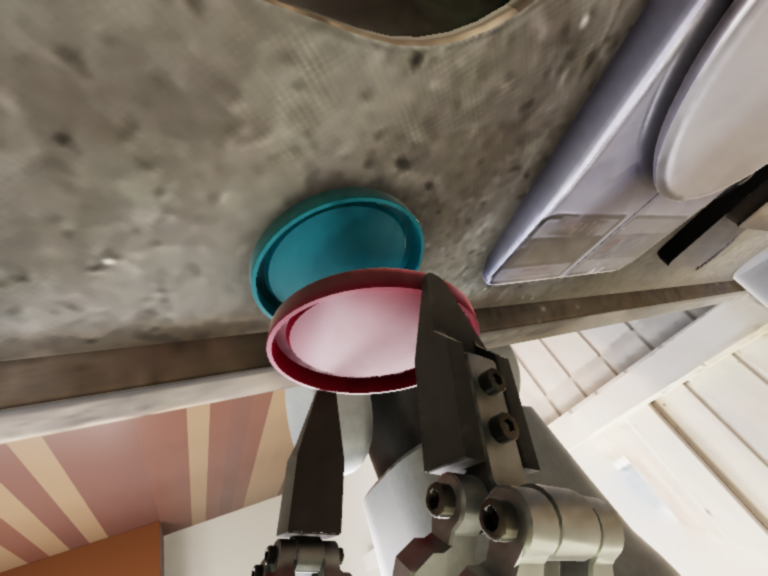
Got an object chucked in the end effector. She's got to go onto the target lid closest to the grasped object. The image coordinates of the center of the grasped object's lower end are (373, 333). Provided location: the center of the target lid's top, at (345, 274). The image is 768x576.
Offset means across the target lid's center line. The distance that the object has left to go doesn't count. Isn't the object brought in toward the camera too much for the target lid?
No
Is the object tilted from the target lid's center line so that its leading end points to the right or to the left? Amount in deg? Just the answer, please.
17 degrees right
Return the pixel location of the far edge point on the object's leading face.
(391, 374)
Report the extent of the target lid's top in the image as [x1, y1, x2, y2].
[250, 196, 425, 330]
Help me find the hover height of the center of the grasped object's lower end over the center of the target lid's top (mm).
33.5
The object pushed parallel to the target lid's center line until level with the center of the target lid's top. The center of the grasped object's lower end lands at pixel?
(346, 275)
